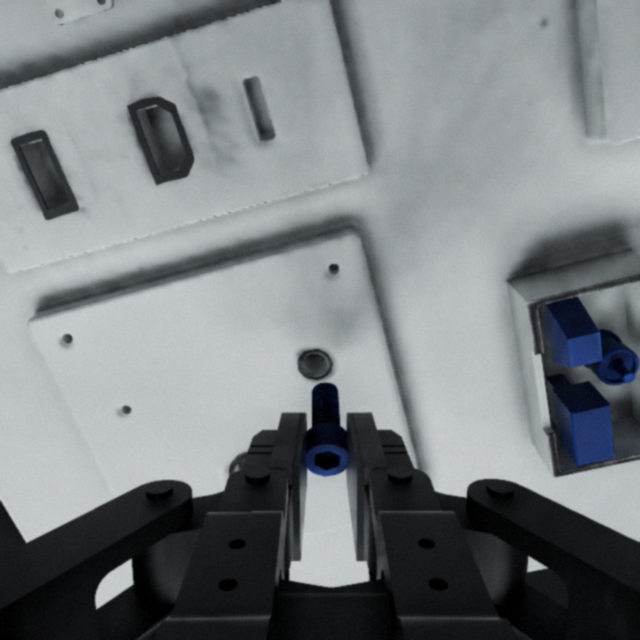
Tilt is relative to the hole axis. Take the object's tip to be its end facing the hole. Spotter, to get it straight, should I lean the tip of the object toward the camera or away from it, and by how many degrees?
Away from the camera, 12°
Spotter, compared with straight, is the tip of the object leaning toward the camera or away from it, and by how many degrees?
Toward the camera, 12°
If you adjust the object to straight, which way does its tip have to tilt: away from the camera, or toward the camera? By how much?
Away from the camera, 12 degrees
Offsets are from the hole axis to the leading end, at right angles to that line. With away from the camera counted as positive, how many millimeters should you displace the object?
-1.6 mm
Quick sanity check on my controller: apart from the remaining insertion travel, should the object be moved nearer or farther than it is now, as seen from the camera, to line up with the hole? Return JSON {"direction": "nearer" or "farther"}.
{"direction": "nearer"}
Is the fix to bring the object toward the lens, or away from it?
Toward the lens, 1.6 mm.
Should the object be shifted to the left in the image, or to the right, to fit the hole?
It should be shifted to the left.
